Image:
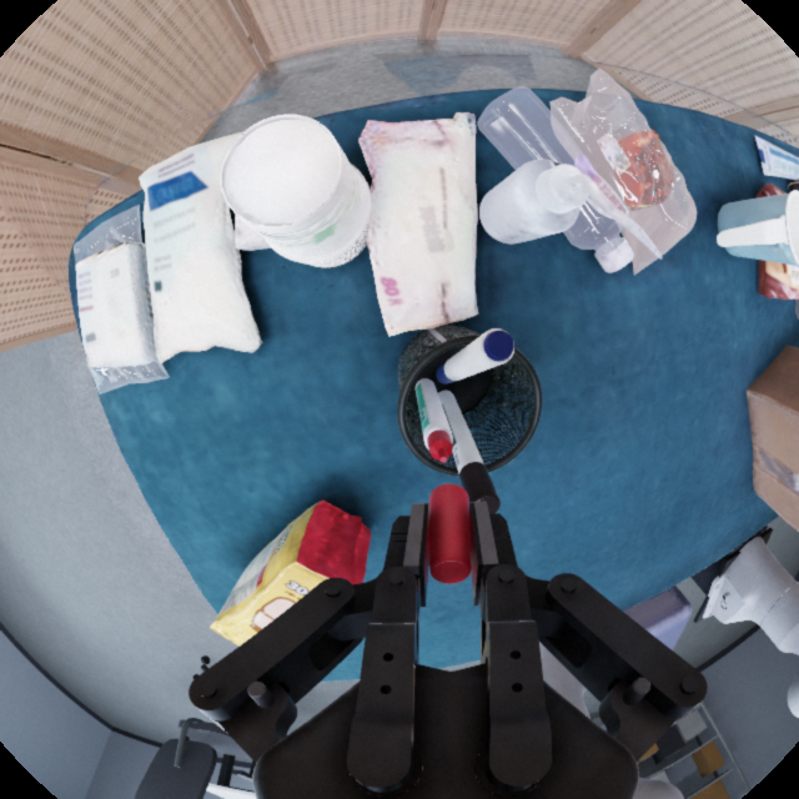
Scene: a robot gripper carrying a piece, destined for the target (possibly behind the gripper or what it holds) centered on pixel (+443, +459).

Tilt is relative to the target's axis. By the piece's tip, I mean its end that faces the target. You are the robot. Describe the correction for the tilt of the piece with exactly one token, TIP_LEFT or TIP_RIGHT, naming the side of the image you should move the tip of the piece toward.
TIP_LEFT

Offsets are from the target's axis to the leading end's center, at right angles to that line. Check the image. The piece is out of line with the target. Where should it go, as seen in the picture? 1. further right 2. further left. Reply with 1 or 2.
1

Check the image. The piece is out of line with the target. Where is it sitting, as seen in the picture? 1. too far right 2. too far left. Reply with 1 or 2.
2

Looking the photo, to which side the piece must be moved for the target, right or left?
Right

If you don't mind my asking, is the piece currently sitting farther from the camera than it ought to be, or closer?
farther
